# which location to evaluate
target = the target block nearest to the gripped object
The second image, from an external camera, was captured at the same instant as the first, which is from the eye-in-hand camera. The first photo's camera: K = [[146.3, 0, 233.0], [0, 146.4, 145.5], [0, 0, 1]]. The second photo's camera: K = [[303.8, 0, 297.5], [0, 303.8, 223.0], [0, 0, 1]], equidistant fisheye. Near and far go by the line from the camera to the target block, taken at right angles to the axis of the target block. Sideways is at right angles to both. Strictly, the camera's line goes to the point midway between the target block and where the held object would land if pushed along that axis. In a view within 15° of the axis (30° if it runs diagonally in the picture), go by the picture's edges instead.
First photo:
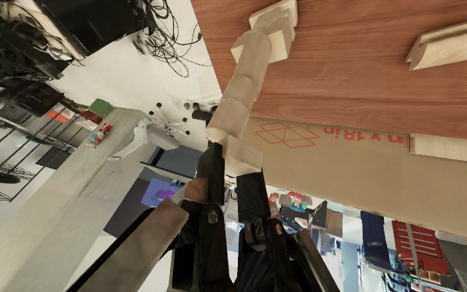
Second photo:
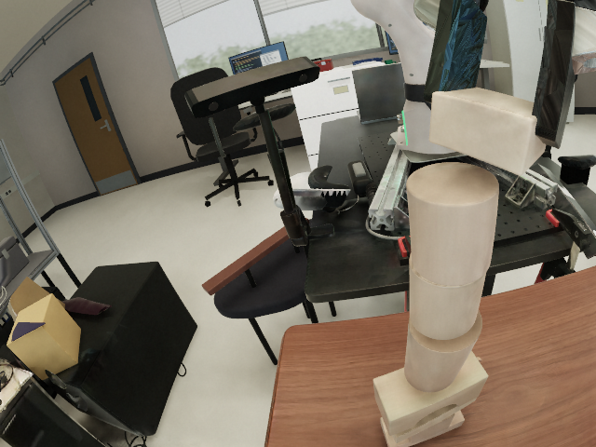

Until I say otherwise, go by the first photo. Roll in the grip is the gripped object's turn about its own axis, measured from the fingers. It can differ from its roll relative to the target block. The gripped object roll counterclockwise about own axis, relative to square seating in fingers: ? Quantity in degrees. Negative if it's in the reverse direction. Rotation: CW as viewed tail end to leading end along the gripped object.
0
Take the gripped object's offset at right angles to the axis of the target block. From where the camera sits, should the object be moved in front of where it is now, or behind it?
behind
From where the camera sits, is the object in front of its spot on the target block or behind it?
in front
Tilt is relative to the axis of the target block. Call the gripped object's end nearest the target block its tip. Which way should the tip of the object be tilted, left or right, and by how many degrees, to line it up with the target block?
Right, 9 degrees
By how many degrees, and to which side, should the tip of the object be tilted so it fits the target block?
9° to the right
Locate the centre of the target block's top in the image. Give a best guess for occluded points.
(221, 139)
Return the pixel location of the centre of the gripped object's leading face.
(234, 149)
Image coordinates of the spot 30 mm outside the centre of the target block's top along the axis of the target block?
(206, 173)
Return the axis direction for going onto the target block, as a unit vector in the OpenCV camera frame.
[0.32, -0.84, 0.44]
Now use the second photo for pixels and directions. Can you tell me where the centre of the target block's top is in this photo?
(452, 180)
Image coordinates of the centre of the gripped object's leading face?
(491, 147)
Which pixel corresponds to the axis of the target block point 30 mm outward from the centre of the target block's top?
(446, 77)
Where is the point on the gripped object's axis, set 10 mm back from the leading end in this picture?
(496, 115)
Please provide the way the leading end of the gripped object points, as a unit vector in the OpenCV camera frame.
[0.08, 0.82, 0.56]
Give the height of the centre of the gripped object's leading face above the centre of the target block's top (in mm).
8 mm
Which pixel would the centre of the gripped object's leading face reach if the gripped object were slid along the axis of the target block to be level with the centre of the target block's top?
(490, 170)
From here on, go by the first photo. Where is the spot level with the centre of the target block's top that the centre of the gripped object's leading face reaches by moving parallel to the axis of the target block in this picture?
(237, 140)
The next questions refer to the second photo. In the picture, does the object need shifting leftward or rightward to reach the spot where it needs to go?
It needs shifting leftward.
